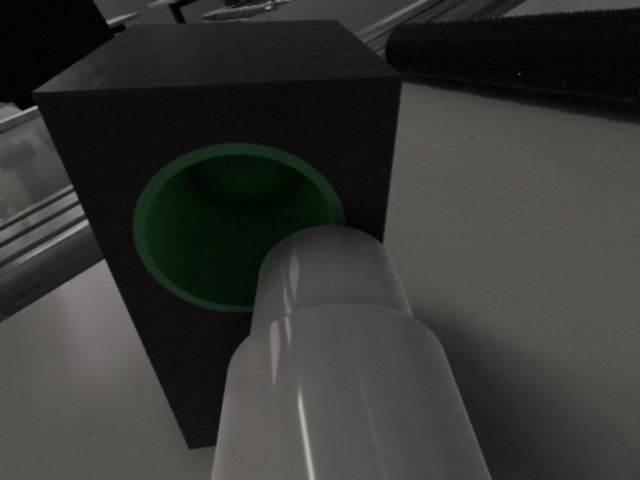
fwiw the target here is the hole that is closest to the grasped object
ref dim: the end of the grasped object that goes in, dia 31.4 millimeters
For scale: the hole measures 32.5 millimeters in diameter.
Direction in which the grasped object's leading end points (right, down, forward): [-0.06, -0.62, 0.78]
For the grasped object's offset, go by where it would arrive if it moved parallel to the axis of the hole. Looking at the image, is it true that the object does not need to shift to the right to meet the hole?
Yes
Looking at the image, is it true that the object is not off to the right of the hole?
No
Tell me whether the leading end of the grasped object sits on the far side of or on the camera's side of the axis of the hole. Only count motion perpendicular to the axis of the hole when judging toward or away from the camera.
Far side
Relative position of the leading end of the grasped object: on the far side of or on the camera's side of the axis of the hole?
Far side
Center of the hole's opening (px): (244, 241)
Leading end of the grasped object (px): (326, 275)
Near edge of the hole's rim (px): (227, 155)
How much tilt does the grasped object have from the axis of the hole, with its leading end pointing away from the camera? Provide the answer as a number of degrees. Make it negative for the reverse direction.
-1
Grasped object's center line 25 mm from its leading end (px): (339, 401)
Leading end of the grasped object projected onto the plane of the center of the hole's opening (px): (325, 269)
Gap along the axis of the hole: 2 mm
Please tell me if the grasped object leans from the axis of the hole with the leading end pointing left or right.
Right
